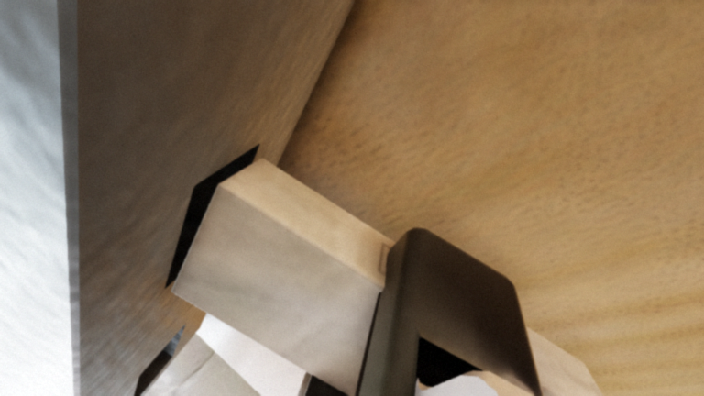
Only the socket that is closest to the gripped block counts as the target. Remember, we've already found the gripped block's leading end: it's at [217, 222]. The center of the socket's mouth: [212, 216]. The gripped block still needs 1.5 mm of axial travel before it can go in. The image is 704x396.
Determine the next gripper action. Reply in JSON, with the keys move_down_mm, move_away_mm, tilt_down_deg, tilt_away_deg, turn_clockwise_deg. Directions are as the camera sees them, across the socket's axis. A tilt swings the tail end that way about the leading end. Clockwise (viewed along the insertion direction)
{"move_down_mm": -0.3, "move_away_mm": 0.7, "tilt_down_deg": 1, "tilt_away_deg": -1, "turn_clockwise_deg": -9}

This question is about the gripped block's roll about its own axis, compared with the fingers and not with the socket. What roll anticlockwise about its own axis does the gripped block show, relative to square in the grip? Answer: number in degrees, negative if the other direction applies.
-11
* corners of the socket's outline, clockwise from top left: [194, 186], [260, 142], [222, 235], [164, 289]
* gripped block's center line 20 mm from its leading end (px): [312, 281]
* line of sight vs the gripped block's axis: 77°
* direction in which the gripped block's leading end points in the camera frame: [-0.84, -0.54, -0.07]
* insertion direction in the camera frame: [-0.83, -0.55, -0.05]
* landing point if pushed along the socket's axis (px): [209, 217]
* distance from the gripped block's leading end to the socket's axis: 0.7 mm
